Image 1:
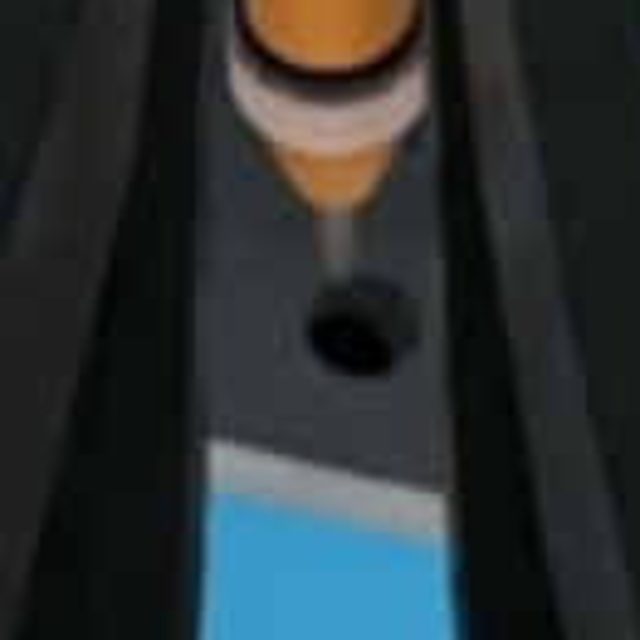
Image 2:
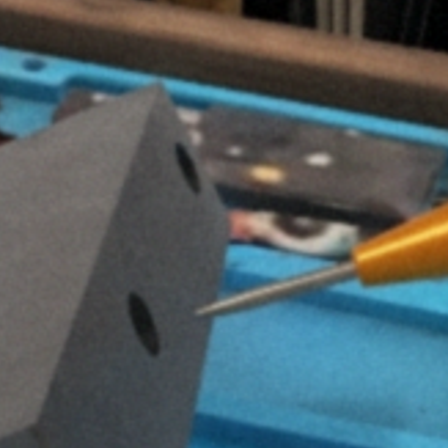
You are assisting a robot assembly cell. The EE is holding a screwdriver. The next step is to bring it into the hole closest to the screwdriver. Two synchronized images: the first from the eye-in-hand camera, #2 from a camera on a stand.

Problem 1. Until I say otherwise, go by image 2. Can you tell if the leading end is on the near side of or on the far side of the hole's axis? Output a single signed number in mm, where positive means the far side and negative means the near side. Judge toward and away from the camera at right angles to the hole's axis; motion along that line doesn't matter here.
+3.2

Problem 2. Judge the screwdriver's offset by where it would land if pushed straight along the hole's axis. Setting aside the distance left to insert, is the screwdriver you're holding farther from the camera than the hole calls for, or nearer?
Farther

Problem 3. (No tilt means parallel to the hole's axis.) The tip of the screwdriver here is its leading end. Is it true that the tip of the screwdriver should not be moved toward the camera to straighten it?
Yes

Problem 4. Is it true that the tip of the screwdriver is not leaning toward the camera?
No

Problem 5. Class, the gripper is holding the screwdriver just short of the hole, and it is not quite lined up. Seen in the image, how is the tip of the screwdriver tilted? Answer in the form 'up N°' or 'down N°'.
up 5.4°
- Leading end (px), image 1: (339, 274)
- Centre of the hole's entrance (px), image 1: (363, 325)
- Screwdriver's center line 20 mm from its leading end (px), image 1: (335, 164)
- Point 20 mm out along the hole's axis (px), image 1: (394, 280)
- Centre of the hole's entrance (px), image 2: (144, 324)
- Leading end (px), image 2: (195, 315)
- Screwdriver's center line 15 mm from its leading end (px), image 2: (329, 276)
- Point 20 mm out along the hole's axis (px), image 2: (316, 256)
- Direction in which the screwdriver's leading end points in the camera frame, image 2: [-0.96, 0.28, -0.04]
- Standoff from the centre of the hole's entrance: 4.7 mm
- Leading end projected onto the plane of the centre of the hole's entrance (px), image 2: (156, 331)
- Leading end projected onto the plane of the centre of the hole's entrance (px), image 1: (333, 285)

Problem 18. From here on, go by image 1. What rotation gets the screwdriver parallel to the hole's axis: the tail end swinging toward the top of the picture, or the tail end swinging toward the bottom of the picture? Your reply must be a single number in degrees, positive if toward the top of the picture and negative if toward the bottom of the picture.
-10.3

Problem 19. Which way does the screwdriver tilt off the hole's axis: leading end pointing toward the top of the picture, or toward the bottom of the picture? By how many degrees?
10.3 degrees down

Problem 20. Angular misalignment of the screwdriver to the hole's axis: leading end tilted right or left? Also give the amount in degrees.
5.0 degrees right

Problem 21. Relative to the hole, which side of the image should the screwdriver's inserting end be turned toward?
Left
